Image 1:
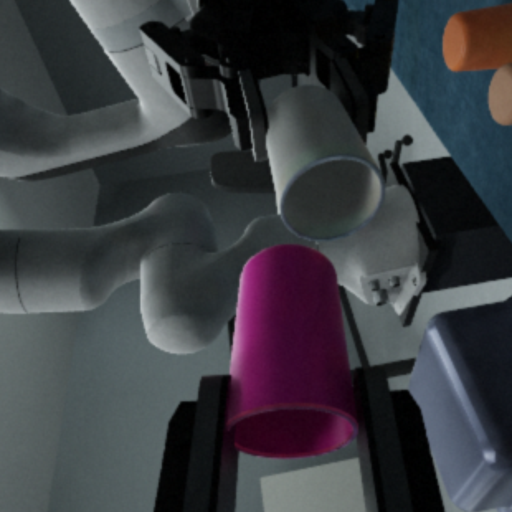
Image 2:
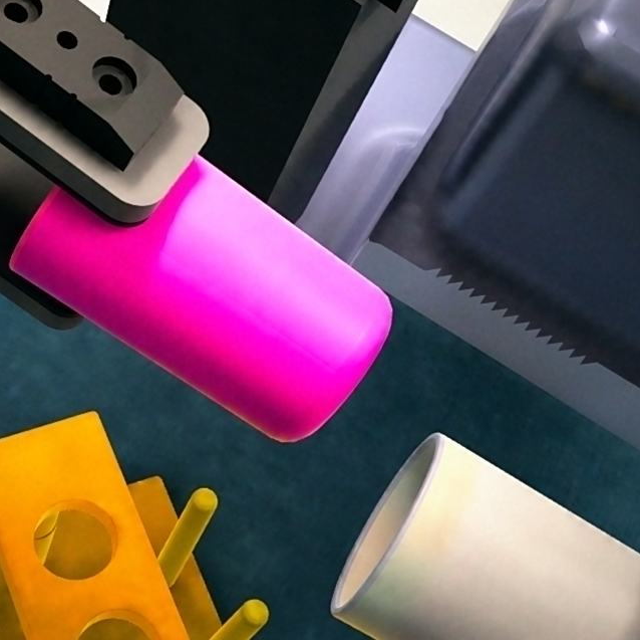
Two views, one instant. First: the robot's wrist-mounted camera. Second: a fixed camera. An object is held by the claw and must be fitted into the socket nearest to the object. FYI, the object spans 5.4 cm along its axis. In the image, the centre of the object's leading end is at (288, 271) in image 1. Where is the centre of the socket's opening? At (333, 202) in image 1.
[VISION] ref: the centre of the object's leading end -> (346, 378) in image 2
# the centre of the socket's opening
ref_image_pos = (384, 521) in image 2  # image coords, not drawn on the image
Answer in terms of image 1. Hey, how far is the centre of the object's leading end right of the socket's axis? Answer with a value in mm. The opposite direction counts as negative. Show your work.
Leading end at (288, 271), socket at (333, 202)
Gap along the axis ≈ 18.9 mm
Pushed straight in, it lands at (278, 230)
Its miss has a component of 60.2 px left
Scale that way ≈ 2.98 px/mm
Offset = 60.2 / 2.98 = 20.2 mm
=> -20.2

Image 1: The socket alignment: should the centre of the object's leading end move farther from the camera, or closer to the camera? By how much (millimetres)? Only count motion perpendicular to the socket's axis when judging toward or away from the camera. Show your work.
Image 1: leading end at (288, 271), socket at (333, 202)
Image 2: leading end at (346, 378), socket at (384, 521)
Let g be the gap along the axis, d the offset away from image 1's camera, and s the offset to the right in image 1
s ≈ -20.2 mm
In image 1 it looks 14.8 mm out along the axis: 0.67 g + 0.74 d + 0.07 s = 14.8
In image 2 it looks 16.7 mm out along the axis: 0.99 g + 0.1 d + 0.12 s = 16.7
Solving: g = 18.8 mm, d = 4.9 mm
=> 4.9 mm closer

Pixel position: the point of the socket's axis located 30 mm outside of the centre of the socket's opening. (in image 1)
(358, 268)

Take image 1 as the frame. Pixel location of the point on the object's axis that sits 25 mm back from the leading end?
(290, 338)

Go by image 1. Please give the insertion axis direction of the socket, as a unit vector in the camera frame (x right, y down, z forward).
[-0.19, -0.74, 0.64]

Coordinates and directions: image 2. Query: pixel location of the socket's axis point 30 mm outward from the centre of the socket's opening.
(234, 430)

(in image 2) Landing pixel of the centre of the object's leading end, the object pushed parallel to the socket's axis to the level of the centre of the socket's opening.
(446, 438)

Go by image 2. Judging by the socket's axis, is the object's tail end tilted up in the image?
Yes

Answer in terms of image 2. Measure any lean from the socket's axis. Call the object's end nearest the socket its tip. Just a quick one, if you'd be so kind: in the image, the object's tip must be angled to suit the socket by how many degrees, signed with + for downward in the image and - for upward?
-5°
